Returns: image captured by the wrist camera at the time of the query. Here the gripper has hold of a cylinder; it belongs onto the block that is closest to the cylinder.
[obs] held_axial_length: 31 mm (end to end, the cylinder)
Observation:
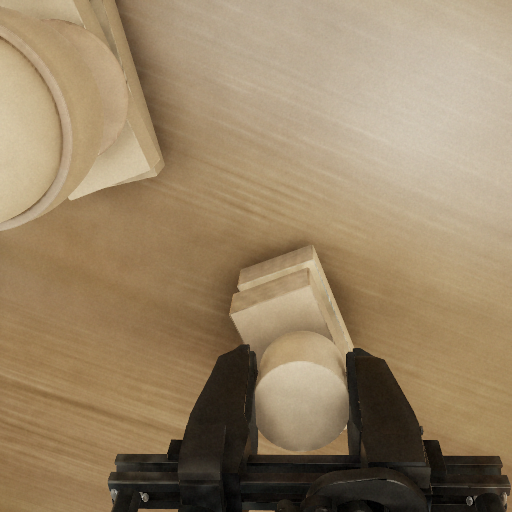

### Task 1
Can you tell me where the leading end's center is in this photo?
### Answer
(302, 369)
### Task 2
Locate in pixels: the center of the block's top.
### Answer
(301, 370)
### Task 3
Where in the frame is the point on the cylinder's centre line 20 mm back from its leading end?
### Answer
(301, 392)
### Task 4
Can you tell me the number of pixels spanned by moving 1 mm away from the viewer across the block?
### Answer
2.4
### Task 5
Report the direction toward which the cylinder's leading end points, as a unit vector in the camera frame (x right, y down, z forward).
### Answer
[0.08, -0.16, 0.98]
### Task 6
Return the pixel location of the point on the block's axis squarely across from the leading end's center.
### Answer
(301, 377)
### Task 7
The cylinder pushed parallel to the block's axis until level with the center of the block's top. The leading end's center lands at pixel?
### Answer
(301, 362)
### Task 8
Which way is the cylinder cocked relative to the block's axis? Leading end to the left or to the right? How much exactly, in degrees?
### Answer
1° right
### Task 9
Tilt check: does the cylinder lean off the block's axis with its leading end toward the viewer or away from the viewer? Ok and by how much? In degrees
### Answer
14° away
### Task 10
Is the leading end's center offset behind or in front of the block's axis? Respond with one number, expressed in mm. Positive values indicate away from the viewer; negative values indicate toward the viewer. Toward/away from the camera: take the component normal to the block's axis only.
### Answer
-3
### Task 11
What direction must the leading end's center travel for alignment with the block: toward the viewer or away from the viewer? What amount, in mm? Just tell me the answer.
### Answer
3 mm away
